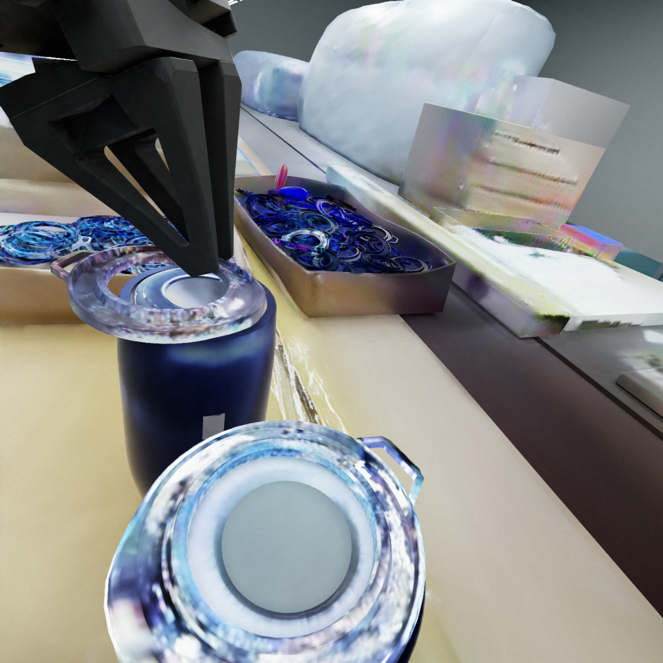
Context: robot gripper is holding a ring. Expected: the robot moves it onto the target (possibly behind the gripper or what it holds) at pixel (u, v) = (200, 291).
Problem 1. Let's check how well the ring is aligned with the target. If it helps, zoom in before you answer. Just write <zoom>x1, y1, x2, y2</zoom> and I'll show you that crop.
<zoom>0, 190, 390, 580</zoom>
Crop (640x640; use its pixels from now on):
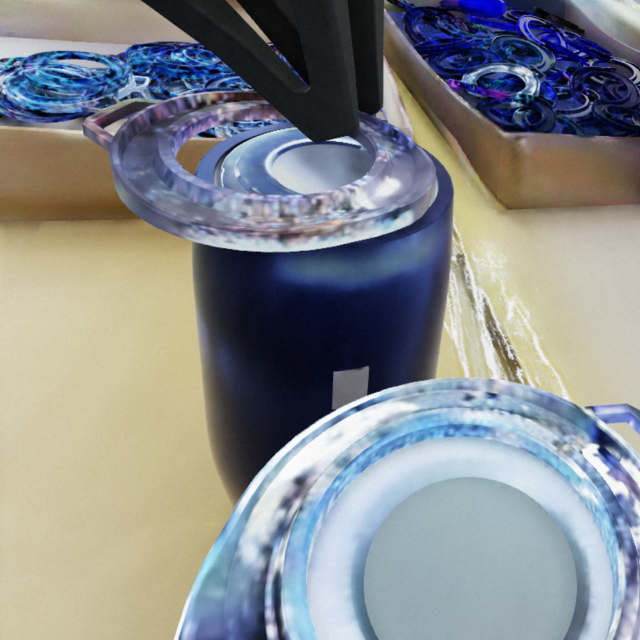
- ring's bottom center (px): (271, 167)
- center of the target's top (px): (328, 166)
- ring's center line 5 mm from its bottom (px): (271, 150)
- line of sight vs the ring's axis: 60°
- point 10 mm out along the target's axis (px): (329, 135)
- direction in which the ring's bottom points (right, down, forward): [-0.21, 0.82, 0.53]
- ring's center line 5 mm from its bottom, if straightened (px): (271, 150)

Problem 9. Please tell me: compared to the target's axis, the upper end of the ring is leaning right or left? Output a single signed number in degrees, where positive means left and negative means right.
0

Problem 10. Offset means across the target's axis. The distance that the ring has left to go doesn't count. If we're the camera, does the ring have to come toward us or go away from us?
away from us

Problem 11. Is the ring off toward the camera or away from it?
toward
